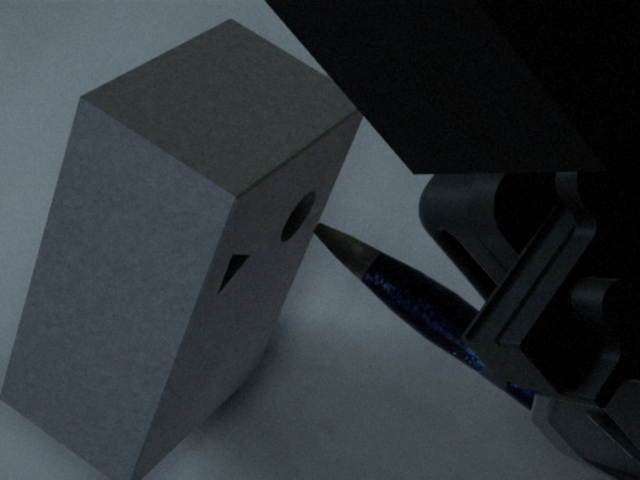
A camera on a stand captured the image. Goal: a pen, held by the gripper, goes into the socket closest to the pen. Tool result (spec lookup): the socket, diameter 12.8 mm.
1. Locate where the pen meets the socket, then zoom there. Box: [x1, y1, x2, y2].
[260, 120, 450, 310]
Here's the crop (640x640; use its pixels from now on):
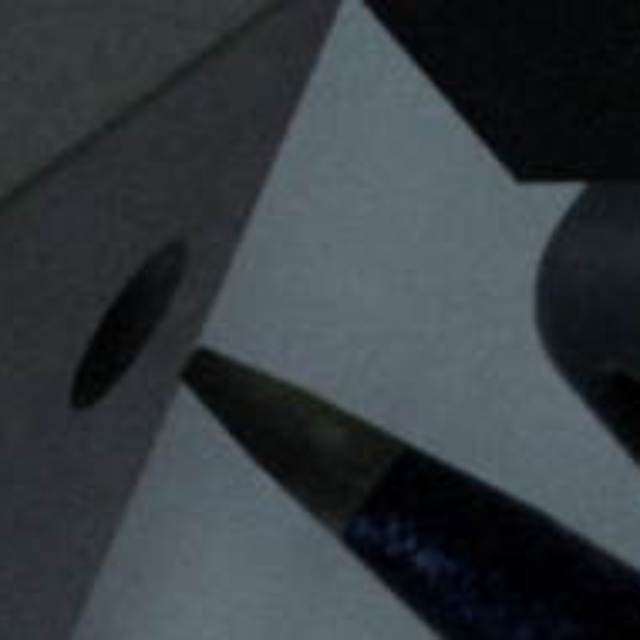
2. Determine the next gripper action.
Swing the pen's rear end 3° toward the top of the picture and 8° toward the viewer, pivoting on its leading end. Then slide it straight in.
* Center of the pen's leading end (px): (190, 361)
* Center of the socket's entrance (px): (129, 324)
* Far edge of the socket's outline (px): (150, 337)
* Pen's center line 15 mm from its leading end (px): (385, 500)
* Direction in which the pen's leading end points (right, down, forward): [-0.81, -0.58, 0.09]
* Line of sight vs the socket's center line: 76°
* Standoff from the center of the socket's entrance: 0.4 cm
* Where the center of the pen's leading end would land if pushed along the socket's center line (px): (131, 323)
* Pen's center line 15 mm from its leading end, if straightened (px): (388, 488)
